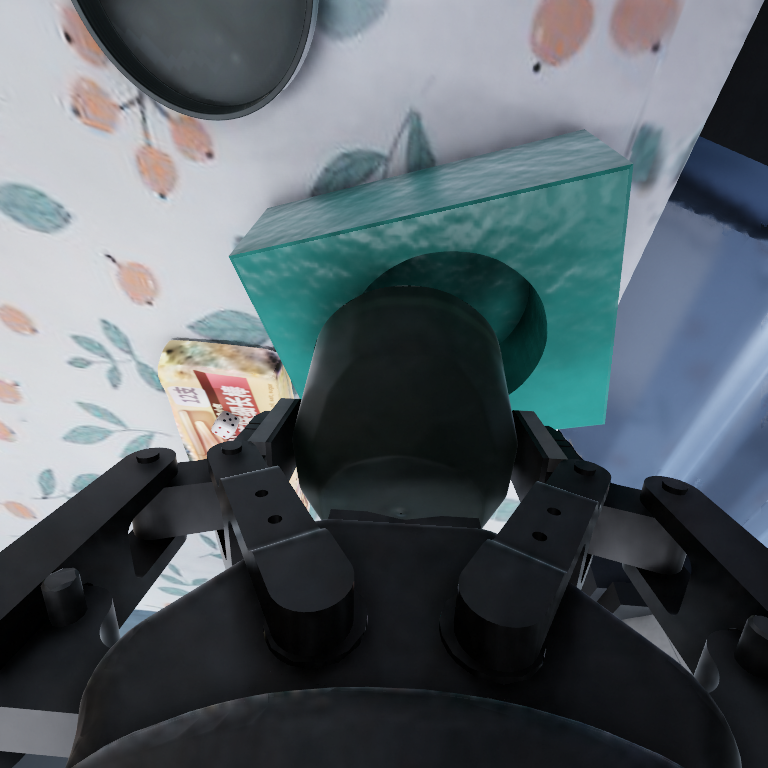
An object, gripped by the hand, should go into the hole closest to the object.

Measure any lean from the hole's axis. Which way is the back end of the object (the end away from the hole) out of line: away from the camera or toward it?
Toward it
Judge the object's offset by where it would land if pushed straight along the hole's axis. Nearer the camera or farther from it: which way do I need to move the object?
Nearer the camera.
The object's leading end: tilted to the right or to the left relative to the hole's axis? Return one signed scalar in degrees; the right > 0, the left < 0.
-1
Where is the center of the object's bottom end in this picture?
[406, 372]
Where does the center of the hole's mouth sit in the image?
[445, 344]
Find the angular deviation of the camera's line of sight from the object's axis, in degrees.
36 degrees
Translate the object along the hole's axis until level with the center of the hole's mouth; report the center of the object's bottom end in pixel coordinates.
[406, 356]
